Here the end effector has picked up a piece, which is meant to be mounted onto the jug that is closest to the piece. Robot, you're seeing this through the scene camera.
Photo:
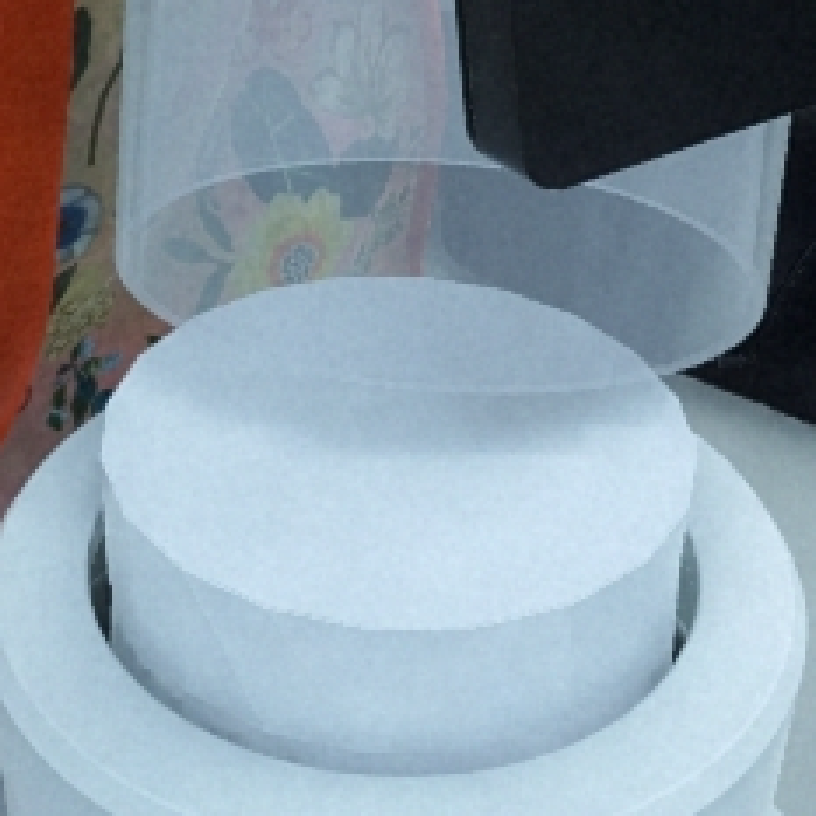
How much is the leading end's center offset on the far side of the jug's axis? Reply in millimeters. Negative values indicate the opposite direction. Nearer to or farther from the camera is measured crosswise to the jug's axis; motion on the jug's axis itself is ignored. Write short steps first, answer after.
Leading end at (440, 260), jug at (399, 425)
Gap along the axis ≈ 5.8 mm
Pushed straight on, it lands at (436, 329)
Its miss has a component of 98.0 px away from the camera
Scale that way ≈ 8.11 px/mm
Offset = 98.0 / 8.11 = 12.1 mm
Final answer: 12.1
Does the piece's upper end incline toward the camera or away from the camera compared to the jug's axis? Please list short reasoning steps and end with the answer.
If it were straight, the piece would be seen about 59° from end-on
It's seen about 70° from end-on
Its upper end leans 70 - 59 = 11° away from the camera, so its leading end points toward the camera
Final answer: away
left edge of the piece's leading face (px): (119, 237)
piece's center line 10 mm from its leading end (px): (451, 125)
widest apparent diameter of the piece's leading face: 650 px
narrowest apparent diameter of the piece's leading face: 226 px
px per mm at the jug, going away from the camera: 8.8
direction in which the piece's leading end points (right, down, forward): [-0.06, 0.91, 0.40]
